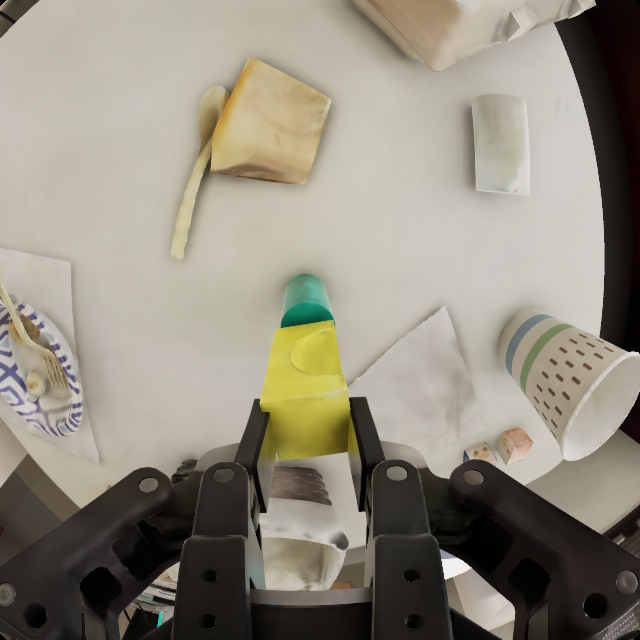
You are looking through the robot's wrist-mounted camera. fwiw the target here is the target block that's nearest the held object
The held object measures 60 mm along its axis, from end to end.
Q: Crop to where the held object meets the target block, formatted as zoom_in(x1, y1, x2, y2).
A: zoom_in(210, 280, 390, 460)
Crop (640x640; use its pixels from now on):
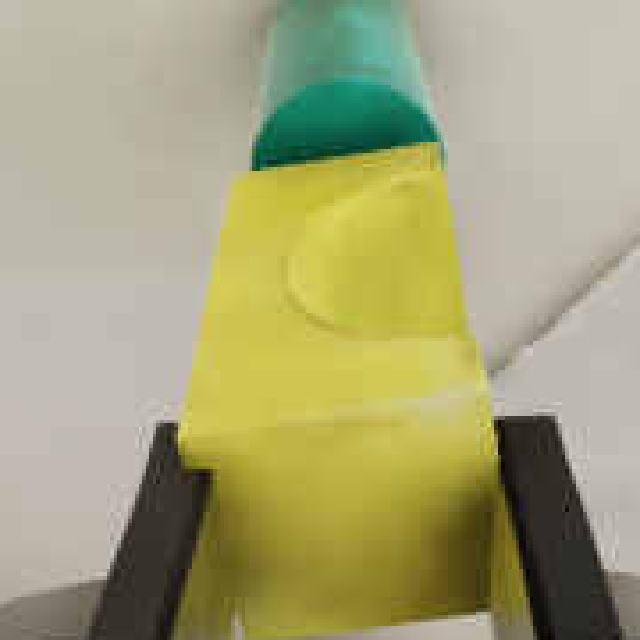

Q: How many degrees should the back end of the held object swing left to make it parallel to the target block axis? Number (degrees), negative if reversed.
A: -1

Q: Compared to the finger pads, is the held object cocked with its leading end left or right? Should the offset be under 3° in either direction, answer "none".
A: none

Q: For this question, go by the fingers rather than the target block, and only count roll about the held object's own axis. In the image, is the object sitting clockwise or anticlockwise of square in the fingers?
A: anticlockwise

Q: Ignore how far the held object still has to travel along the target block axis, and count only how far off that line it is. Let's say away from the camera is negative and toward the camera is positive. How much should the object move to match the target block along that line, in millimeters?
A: +10.4 mm

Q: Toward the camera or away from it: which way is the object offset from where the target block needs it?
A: Away

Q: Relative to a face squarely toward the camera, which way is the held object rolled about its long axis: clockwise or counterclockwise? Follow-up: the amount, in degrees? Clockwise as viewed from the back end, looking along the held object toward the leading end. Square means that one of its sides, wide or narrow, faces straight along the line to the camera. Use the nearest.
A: 9° counterclockwise
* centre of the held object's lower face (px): (352, 247)
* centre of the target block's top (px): (348, 174)
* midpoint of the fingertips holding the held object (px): (360, 489)
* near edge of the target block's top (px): (343, 79)
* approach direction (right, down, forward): [-0.06, -0.38, 0.92]
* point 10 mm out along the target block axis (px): (350, 204)
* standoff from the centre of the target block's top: 3.0 mm
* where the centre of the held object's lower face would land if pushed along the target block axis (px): (351, 238)
